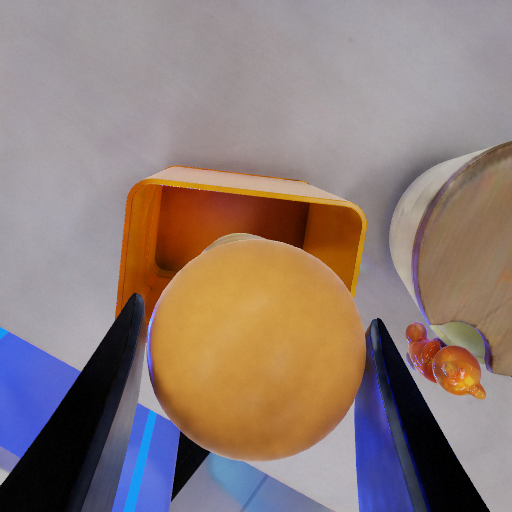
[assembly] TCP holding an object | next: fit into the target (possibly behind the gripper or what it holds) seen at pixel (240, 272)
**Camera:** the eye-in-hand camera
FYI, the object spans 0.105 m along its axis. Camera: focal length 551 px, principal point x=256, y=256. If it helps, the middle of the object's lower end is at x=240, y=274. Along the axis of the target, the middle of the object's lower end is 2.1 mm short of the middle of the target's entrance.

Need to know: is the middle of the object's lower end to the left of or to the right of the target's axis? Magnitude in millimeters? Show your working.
Leading end at x=240, y=274, target at x=240, y=272
Gap along the axis ≈ 2.1 mm
Pushed straight in, it lands at x=239, y=273
Its miss has a component of 0.7 px to the left
Scale that way ≈ 2.79 px/mm
Offset = 0.7 / 2.79 = 0.3 mm
Answer: 0.3 mm left

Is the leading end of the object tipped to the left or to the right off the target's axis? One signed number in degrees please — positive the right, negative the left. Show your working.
Leading end at x=240, y=274
50 mm back along its center line: x=247, y=308
If it were straight, that would be at x=247, y=317
The difference has a component of 0.5 px to the right
At about 3.76 px/mm, that's 0.5 / 3.76 = 0.1 mm
Its tail end leans asin(0.1 / 50) = 0° that way
Answer: 0

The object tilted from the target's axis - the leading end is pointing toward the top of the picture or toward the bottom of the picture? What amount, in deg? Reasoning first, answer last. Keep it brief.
Leading end at x=240, y=274
50 mm back along its center line: x=247, y=308
If it were straight, that would be at x=247, y=317
The difference has a component of 9.1 px toward the top of the picture
At about 3.61 px/mm, that's 9.1 / 3.61 = 2.5 mm
Its tail end leans asin(2.5 / 50) = 3° that way, so its leading end points toward the bottom of the picture
Answer: 3 degrees down
